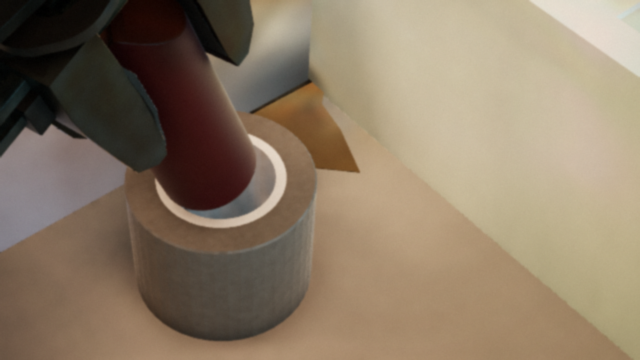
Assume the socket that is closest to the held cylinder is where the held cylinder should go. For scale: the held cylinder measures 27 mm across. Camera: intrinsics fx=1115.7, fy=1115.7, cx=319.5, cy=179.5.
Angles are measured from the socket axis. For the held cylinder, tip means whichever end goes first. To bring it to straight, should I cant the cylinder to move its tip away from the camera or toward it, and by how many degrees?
Tip toward the camera, 10.4°
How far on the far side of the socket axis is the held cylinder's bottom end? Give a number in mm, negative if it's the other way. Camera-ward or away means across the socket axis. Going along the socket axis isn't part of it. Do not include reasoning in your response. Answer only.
-3.6
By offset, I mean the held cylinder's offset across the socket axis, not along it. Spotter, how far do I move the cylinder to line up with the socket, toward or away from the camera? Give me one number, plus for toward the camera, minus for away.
-3.6 mm
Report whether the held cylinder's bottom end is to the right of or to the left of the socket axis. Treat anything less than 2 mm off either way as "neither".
Left
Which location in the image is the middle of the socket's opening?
[221, 176]
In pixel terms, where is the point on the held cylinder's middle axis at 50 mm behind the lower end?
[145, 62]
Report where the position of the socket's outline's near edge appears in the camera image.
[222, 219]
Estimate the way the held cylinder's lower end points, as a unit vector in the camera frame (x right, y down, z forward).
[0.21, 0.48, 0.85]
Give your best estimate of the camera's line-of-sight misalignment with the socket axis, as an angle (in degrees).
41.6°
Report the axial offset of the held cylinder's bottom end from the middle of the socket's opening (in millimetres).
7.9 mm
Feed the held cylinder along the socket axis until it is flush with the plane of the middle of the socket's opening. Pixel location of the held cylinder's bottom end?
[210, 187]
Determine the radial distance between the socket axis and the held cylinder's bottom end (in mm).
4.8 mm
